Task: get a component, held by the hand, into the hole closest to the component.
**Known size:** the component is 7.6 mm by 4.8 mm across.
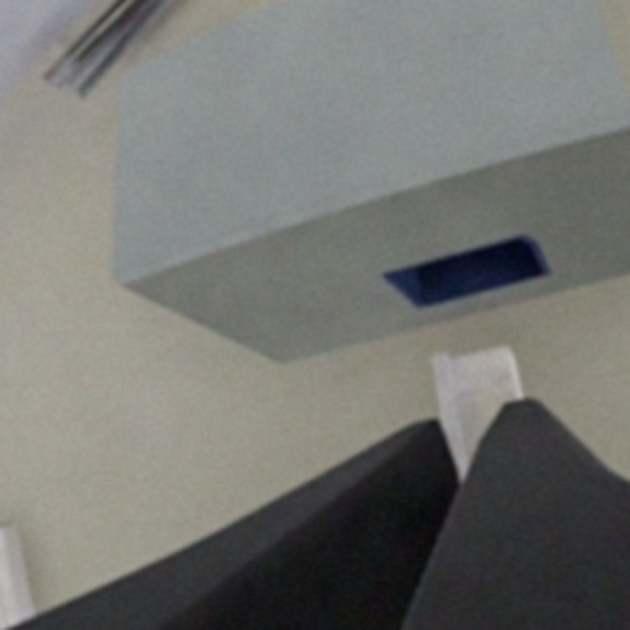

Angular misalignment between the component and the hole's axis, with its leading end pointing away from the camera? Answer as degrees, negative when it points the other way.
1

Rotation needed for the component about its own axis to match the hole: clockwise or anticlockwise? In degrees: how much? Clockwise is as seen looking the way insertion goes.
3 degrees anticlockwise

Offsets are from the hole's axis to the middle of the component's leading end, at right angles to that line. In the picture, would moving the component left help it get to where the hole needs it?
No

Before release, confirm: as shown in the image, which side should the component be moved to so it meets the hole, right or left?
Right

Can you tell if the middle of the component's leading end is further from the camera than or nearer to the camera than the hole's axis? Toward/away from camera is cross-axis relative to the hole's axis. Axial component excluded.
Further

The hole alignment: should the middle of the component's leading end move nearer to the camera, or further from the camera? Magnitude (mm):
9 mm nearer
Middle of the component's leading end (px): (472, 352)
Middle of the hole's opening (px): (470, 274)
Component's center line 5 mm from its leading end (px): (481, 400)
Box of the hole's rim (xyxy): [387, 236, 545, 306]
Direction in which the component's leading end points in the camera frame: [-0.17, -0.93, 0.32]
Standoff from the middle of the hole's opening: 5 mm
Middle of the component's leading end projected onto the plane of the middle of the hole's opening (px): (464, 308)
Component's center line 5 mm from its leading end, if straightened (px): (481, 400)
